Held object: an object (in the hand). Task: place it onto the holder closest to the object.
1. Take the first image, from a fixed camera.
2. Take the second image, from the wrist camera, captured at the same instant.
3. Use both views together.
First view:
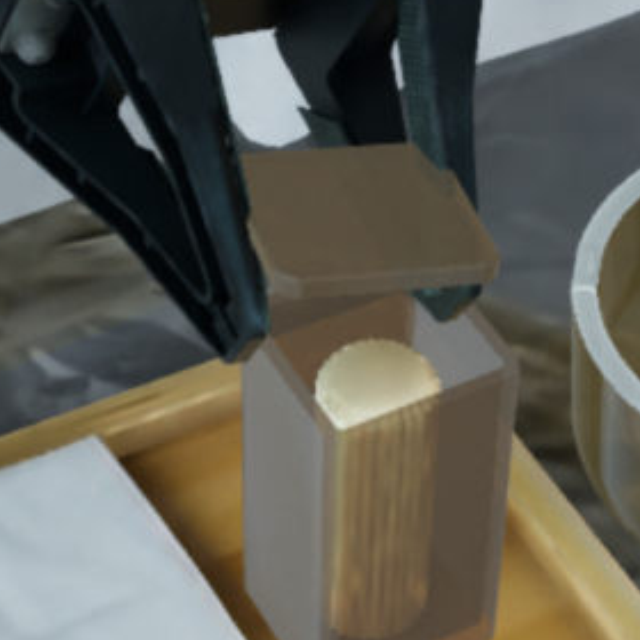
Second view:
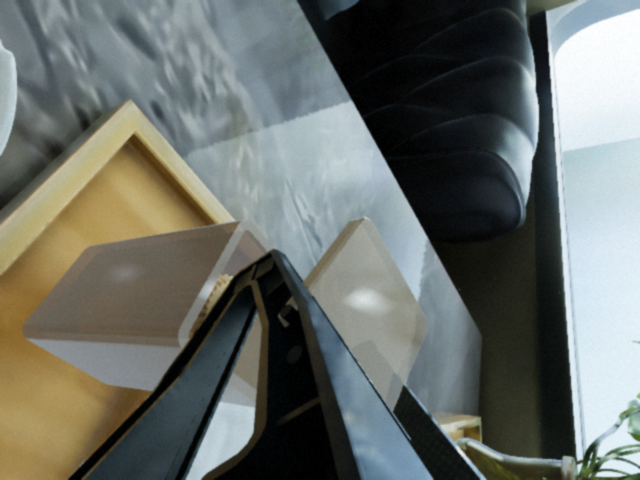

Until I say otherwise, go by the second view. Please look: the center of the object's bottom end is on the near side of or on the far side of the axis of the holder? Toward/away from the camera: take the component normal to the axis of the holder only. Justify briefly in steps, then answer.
The second view: leading end at x=358, y=325, holder at x=258, y=314
The first view: leading end at x=359, y=225, holder at x=378, y=338
Let g be the gap along the axis, d the offset away from the second view's camera, and s the offset downward in the second view
s ≈ 2.6 mm
In the second view it looks 23.9 mm out along the axis: 0.75 g + 0.67 d - 0.01 s = 23.9
In the first view it looks 19.1 mm out along the axis: 0.71 g - 0.63 d + 0.33 s = 19.1
Solving: g = 28.8 mm, d = 3.5 mm
=> far side

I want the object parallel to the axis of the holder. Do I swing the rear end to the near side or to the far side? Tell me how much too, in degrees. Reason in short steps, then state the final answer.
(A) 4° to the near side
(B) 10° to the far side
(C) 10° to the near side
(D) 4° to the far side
Leading end at x=358, y=325
10 mm back along its center line: x=394, y=325
If it were straight, that would be at x=398, y=325
The difference has a component of 3.1 px to the near side
At about 1.79 px/mm, that's 3.1 / 1.79 = 1.7 mm
Its rear end leans asin(1.7 / 10) = 10° that way, so its leading end points to the far side
=> B

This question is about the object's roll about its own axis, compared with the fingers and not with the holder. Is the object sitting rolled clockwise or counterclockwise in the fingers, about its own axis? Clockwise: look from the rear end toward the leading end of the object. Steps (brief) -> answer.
Across its leading end, its midline runs from x=320, y=393 to x=389, y=272
Square in the fingers, that would run from x=330, y=404 to x=382, y=261
So it's rolled about 12° clockwise
=> clockwise

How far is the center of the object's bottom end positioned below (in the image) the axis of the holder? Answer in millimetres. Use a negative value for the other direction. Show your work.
Leading end at x=358, y=325, holder at x=258, y=314
Gap along the axis ≈ 28.9 mm
Pushed straight on, it lands at x=266, y=324
Its miss has a component of 9.8 px toward the bottom of the picture
Scale that way ≈ 3.72 px/mm
Offset = 9.8 / 3.72 = 2.6 mm
=> 2.6

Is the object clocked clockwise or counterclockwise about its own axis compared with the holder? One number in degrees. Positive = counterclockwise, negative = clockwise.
-13

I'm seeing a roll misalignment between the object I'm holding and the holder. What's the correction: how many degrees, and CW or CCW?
13° CCW

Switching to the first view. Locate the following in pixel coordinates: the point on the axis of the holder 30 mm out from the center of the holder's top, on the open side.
x=382, y=214

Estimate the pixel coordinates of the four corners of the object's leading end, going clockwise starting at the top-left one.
x=219, y=171, x=433, y=157, x=505, y=282, x=277, y=301

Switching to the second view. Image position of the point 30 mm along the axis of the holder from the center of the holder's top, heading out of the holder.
x=355, y=313

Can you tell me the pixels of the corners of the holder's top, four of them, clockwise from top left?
x=244, y=211, x=314, y=296, x=271, y=416, x=171, y=342

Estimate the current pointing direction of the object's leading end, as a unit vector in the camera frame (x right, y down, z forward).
[-0.73, 0.13, 0.67]

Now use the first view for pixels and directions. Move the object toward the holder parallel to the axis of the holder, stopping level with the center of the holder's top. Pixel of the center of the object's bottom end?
x=355, y=345

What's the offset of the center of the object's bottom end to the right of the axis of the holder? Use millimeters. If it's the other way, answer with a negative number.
-4.0

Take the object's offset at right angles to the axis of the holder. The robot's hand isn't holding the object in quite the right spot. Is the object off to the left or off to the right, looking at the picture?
It's off to the left.
